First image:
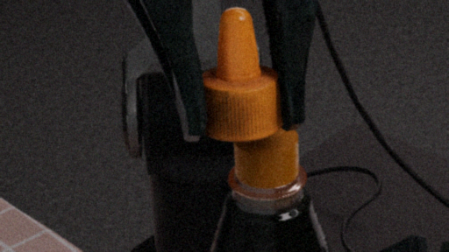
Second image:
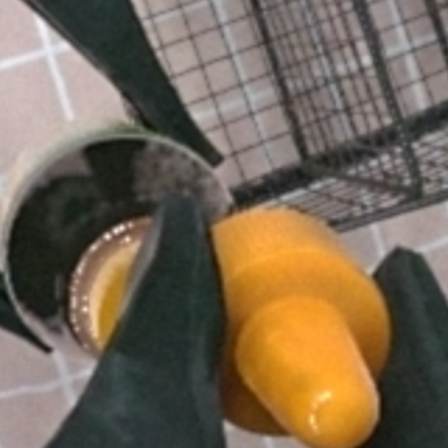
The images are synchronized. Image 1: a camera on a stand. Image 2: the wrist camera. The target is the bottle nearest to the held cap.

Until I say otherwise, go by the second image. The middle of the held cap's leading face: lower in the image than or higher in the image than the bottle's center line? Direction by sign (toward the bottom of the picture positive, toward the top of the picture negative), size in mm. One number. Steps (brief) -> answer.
Leading end at (265, 303), bottle at (172, 325)
Gap along the axis ≈ 12.4 mm
Pushed straight on, it lands at (247, 288)
Its miss has a component of 33.3 px toward the top of the picture
Scale that way ≈ 5.71 px/mm
Offset = 33.3 / 5.71 = 5.8 mm
=> -5.8
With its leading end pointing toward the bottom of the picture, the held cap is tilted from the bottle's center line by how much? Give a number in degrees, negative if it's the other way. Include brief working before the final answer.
Leading end at (265, 303)
30 mm back along its center line: (308, 375)
If it were straight, that would be at (319, 349)
The difference has a component of 26.1 px toward the bottom of the picture
At about 7.13 px/mm, that's 26.1 / 7.13 = 3.7 mm
Its tail end leans asin(3.7 / 30) = 7° that way, so its leading end points toward the top of the picture
=> -7
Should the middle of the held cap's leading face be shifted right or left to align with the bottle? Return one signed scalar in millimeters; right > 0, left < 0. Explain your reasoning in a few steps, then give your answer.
Leading end at (265, 303), bottle at (172, 325)
Gap along the axis ≈ 12.4 mm
Pushed straight on, it lands at (247, 288)
Its miss has a component of 75.2 px right
Scale that way ≈ 5.83 px/mm
Offset = 75.2 / 5.83 = 12.9 mm
=> -12.9
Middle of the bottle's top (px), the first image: (265, 137)
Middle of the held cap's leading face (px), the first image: (241, 125)
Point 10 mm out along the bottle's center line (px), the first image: (265, 115)
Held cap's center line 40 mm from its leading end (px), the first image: (236, 24)
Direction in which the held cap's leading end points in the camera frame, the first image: [0.05, 0.92, 0.40]
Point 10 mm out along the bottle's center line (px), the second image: (182, 339)
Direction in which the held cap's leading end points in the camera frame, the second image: [-0.14, -0.04, 0.99]
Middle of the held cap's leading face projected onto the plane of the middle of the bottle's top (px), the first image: (242, 152)
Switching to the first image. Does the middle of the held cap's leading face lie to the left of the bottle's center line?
Yes
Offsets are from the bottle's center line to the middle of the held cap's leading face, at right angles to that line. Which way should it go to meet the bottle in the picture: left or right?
Right
